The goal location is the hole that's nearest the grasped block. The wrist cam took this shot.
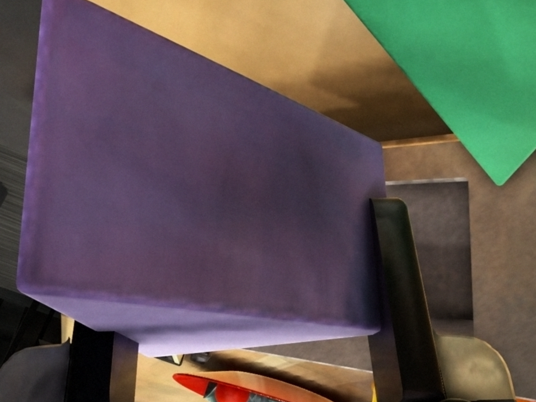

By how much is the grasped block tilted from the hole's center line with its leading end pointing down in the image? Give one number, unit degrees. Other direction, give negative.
12
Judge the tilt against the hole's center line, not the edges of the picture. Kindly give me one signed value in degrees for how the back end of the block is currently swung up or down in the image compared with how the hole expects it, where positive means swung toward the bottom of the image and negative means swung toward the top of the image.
-12°
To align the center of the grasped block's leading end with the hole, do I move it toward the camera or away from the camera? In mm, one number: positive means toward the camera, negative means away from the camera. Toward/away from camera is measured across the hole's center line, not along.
-3
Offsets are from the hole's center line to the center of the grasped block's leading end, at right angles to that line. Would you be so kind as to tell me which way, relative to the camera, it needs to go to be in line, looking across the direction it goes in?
Away from the camera
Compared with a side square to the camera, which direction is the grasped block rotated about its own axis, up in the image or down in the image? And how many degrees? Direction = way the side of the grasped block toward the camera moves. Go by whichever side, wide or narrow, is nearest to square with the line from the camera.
16° up
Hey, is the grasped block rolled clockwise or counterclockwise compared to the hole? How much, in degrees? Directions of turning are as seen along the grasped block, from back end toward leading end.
11° counterclockwise
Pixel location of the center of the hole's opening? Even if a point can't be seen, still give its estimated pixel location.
(342, 254)
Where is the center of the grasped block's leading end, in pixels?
(253, 262)
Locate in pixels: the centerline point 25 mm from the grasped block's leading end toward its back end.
(168, 247)
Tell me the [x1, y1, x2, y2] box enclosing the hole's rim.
[243, 176, 473, 340]
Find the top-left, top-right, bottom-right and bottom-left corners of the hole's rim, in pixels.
(243, 189), (468, 176), (473, 340), (246, 312)
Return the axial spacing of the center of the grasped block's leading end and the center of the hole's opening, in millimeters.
39
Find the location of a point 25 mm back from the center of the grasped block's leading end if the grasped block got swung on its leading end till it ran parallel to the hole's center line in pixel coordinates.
(167, 272)
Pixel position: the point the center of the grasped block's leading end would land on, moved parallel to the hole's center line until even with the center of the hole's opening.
(351, 251)
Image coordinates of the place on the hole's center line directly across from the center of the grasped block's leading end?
(244, 265)
